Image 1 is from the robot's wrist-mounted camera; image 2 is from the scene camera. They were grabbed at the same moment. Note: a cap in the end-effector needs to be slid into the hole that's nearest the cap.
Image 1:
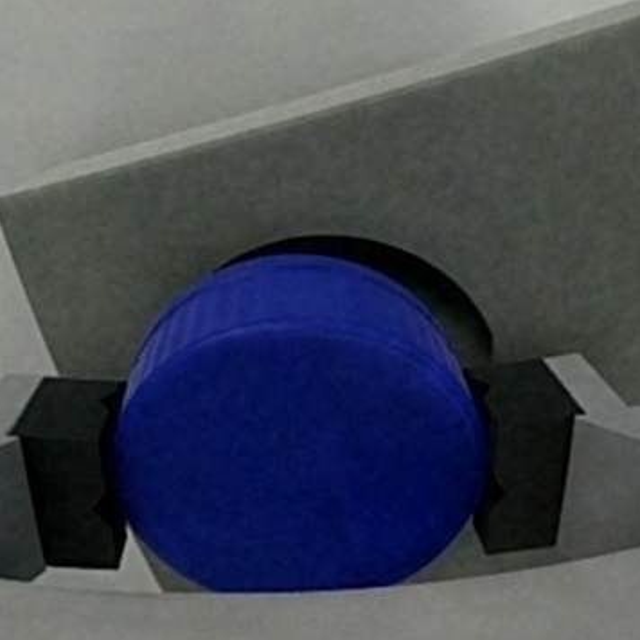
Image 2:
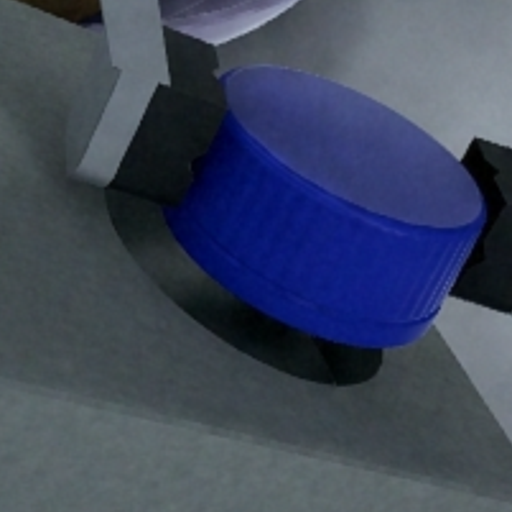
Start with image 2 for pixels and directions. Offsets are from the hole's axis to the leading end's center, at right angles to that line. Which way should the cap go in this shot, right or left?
It should go left.

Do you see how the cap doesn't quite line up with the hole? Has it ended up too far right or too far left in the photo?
It's ended up too far right.

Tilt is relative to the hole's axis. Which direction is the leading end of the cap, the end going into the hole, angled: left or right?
right

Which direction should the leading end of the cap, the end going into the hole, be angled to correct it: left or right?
left

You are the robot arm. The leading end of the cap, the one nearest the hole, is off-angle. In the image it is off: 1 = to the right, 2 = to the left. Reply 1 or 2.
1

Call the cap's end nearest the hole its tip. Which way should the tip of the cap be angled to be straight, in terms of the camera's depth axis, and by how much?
Toward the camera, 4°
